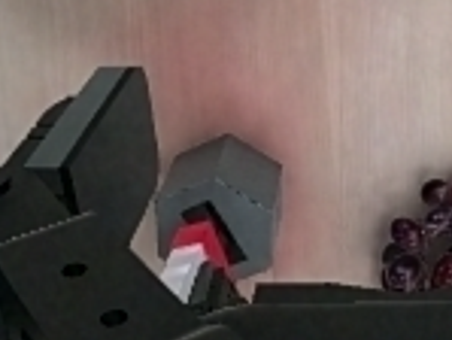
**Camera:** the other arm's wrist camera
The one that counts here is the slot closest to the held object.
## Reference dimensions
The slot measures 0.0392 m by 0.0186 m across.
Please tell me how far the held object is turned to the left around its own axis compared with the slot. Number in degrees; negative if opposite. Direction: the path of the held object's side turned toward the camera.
-8

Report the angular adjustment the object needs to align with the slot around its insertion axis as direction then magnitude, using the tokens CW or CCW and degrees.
CCW 8

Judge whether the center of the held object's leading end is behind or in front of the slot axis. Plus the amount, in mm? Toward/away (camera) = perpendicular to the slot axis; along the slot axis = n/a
2.9 mm behind

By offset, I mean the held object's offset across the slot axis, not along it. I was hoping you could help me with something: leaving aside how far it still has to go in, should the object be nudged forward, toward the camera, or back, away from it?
forward
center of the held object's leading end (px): [208, 256]
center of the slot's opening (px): [213, 236]
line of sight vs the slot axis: 34°

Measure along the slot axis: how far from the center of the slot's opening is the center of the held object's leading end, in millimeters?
Can't tell exactly at this size: about 0 to 43 mm. A closer look would settle it.
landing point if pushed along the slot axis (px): [213, 240]
